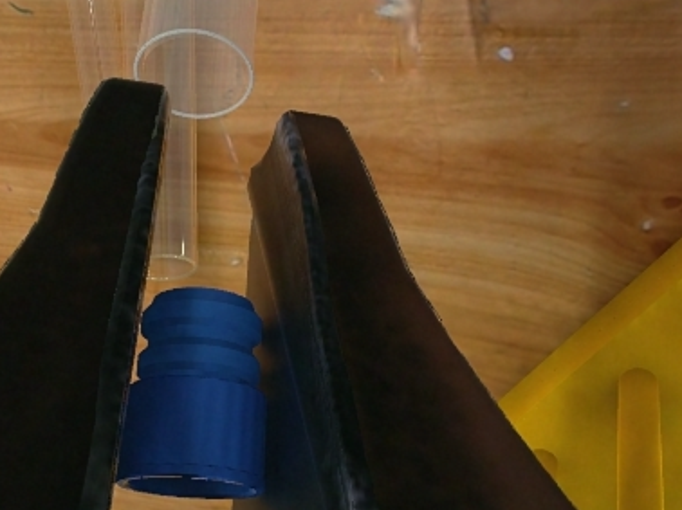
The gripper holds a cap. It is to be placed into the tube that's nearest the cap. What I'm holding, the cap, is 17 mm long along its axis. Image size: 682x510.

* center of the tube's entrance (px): (193, 76)
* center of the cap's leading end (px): (203, 305)
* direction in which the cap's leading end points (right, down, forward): [0.05, -0.95, 0.32]
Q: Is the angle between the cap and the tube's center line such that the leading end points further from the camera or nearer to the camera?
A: nearer
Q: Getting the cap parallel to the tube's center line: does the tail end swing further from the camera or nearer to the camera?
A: nearer
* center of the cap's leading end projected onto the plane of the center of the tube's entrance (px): (220, 107)
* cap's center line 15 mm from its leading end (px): (191, 468)
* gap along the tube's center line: 24 mm
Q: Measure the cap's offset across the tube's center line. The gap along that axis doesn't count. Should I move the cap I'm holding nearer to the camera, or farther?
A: I should move it nearer.
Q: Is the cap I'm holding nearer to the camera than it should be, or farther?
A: It's farther than it should be.
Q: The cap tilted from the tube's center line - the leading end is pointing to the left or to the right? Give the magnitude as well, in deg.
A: left, 1°
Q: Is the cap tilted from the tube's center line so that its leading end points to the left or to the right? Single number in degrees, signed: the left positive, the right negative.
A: 1
